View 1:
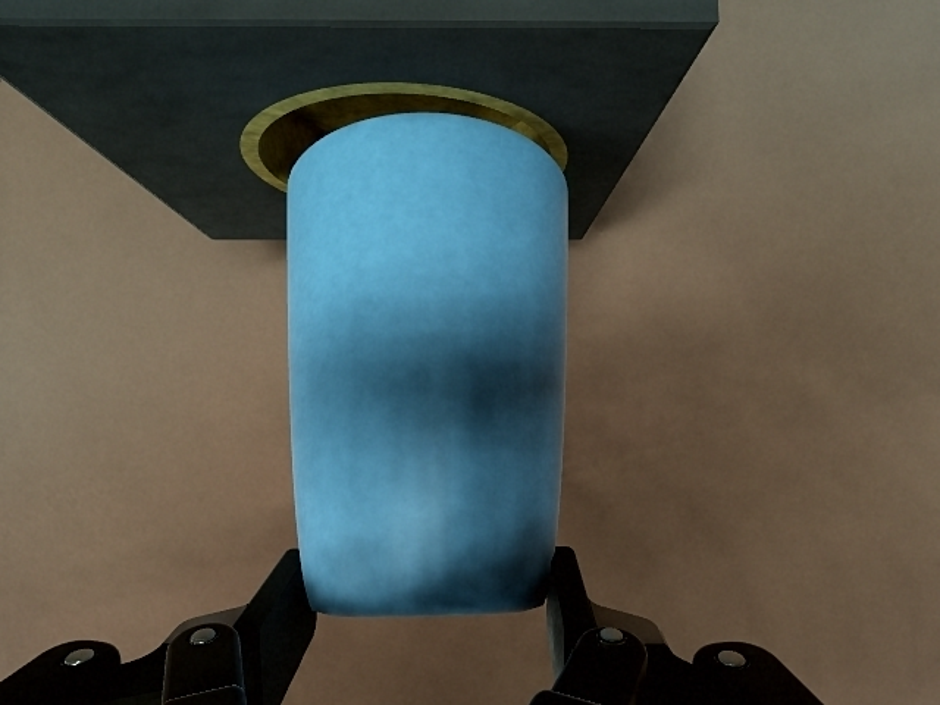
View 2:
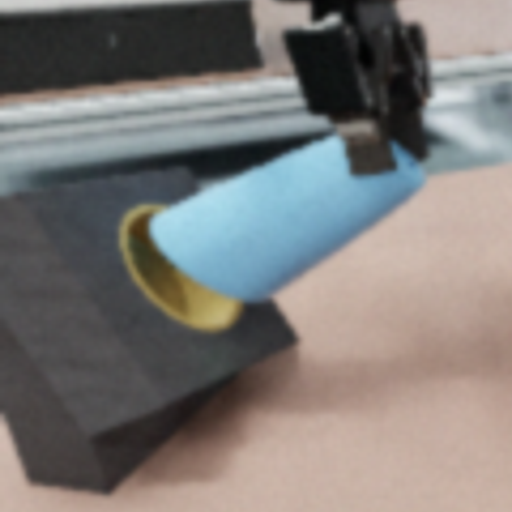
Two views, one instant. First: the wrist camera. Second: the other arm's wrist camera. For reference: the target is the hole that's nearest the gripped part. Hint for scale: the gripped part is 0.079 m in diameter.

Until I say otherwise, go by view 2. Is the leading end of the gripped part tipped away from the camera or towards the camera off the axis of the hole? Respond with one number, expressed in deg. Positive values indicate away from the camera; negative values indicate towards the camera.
-1.3
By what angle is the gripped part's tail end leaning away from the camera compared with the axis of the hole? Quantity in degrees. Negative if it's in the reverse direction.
1.3
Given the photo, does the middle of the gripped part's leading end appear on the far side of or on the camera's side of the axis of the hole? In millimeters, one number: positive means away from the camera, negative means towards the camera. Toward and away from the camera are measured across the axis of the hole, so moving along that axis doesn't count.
6
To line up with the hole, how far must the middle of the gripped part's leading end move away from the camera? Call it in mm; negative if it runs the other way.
-6
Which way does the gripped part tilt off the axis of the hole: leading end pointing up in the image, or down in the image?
down
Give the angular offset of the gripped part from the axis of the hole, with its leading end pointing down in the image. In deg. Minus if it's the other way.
13.1
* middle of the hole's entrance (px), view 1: (407, 166)
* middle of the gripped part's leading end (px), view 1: (429, 204)
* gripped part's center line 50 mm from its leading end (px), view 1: (429, 369)
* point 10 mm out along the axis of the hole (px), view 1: (407, 199)
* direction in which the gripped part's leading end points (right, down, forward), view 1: [-0.02, -0.94, 0.34]
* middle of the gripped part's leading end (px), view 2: (214, 257)
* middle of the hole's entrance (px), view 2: (184, 267)
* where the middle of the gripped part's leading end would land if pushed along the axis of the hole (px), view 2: (191, 265)
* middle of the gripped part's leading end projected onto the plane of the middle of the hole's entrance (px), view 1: (429, 166)
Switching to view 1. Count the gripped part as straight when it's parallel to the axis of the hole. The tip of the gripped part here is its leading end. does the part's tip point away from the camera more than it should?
yes
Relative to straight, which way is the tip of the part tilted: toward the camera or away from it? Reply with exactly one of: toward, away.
away
